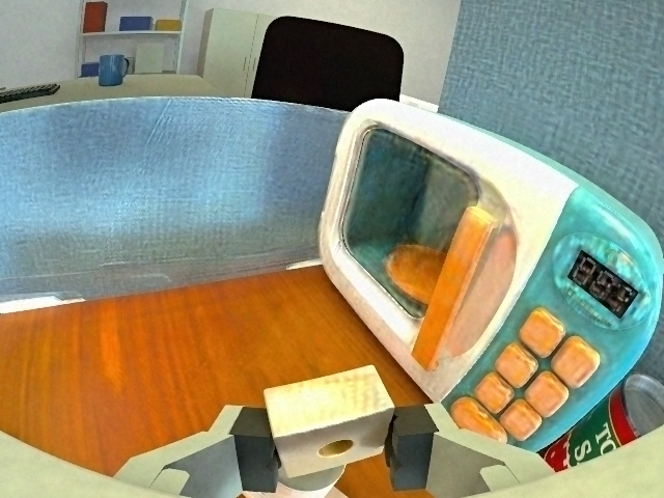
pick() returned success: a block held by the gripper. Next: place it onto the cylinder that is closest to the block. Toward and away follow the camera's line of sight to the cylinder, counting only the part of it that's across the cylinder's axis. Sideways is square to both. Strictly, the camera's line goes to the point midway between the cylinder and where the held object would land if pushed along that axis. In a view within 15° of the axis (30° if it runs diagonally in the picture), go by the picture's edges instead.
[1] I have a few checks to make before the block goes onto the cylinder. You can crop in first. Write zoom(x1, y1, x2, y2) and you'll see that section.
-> zoom(220, 278, 440, 498)
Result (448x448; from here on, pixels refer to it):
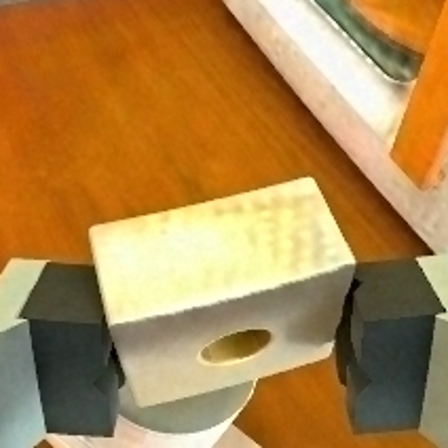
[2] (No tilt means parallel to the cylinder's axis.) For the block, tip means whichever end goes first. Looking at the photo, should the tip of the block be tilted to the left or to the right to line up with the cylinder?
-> To the left.
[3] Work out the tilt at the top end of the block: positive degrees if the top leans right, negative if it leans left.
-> -12°
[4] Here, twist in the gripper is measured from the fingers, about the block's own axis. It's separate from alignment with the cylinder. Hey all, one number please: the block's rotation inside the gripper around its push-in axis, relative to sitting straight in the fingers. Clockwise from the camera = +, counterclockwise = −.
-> -16°
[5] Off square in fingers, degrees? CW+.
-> -16°
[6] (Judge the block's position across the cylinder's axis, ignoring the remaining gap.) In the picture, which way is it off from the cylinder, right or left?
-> right
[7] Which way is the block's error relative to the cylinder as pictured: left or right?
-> Right
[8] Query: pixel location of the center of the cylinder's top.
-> [173, 355]
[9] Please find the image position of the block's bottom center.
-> [222, 344]
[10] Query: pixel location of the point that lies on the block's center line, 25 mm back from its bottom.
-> [219, 263]
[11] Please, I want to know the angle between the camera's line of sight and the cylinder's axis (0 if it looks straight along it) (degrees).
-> 24°
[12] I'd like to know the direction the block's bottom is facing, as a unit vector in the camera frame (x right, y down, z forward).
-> [0.00, 0.85, 0.53]
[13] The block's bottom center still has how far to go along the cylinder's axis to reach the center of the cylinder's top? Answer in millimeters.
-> 12.5 mm
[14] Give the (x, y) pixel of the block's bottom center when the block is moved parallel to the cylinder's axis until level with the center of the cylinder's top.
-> [206, 372]
